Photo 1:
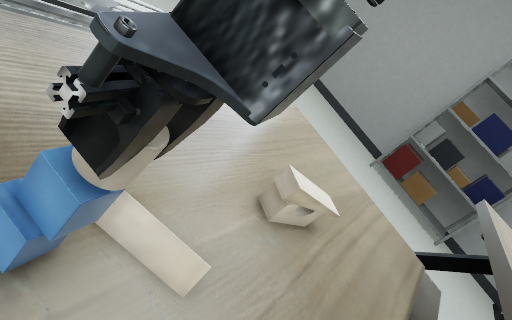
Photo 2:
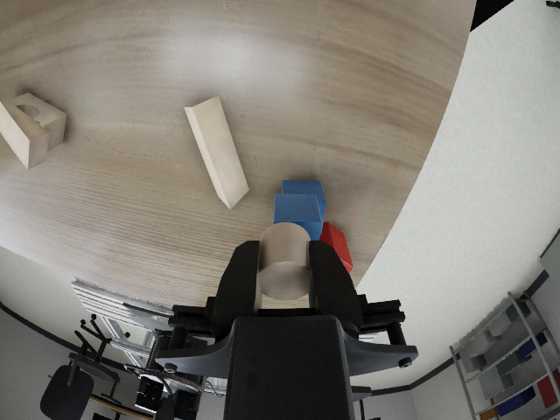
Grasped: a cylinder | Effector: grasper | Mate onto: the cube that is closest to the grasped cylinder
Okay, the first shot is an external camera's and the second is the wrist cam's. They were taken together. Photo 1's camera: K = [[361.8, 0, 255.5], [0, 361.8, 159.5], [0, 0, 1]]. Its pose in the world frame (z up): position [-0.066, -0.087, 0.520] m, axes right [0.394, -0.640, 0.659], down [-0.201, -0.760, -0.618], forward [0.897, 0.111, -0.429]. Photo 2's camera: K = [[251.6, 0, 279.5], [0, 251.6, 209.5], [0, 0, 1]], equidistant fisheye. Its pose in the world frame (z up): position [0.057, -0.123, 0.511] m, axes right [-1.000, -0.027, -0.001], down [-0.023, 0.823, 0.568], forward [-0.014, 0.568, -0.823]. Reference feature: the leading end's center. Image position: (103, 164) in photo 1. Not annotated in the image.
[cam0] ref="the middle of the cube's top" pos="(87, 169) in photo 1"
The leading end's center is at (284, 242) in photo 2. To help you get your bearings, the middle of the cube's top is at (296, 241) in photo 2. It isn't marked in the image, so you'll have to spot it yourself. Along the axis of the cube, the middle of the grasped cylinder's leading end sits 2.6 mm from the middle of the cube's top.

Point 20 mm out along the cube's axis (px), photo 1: (109, 140)
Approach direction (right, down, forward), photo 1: [-0.66, 0.62, 0.43]
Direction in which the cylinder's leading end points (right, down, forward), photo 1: [-0.68, 0.60, 0.43]
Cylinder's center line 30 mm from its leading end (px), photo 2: (285, 282)
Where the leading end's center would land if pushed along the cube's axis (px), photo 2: (284, 239)
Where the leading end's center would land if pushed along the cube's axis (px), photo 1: (101, 168)
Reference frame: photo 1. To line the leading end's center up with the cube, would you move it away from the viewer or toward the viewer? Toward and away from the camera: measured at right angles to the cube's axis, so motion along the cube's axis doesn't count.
Toward
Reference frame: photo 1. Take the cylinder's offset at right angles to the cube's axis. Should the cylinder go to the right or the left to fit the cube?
It should go to the left.
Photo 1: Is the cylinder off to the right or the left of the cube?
It's off to the right.
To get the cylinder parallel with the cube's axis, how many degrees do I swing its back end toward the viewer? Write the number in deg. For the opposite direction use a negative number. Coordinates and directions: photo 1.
0
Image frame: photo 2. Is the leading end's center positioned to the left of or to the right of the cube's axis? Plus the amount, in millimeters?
Left, 6.7 mm
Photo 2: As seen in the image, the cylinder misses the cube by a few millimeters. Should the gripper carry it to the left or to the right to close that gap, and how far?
To the right, 6.7 mm
